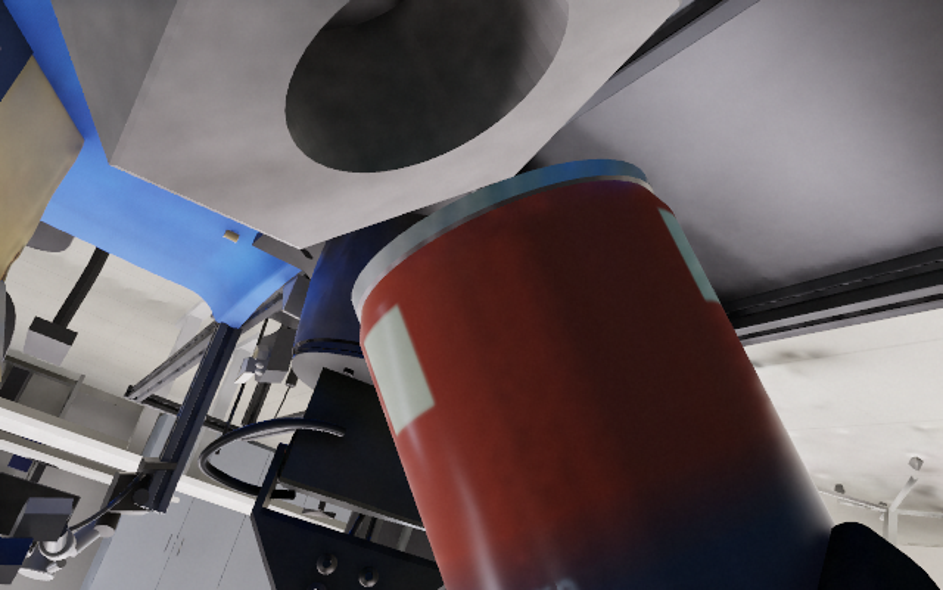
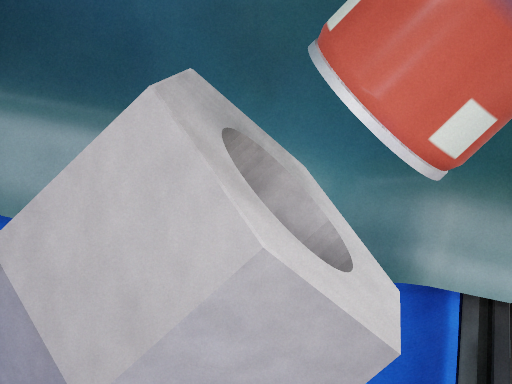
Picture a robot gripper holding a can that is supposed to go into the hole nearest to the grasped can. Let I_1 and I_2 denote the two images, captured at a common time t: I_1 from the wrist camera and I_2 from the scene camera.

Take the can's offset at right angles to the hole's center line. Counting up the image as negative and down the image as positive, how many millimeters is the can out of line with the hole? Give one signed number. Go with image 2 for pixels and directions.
-1.8 mm
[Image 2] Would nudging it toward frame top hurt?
Yes
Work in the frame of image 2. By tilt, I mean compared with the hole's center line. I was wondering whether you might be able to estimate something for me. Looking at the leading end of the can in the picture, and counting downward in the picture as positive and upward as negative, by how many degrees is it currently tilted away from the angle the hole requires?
+2°
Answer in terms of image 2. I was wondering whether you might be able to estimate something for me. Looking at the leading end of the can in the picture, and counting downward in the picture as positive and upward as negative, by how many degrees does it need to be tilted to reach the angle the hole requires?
-2°
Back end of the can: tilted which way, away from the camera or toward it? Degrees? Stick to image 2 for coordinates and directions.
Toward the camera, 4°
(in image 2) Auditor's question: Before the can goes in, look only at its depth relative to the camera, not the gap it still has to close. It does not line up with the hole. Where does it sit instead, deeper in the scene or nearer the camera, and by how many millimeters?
Nearer the camera, 3.5 mm
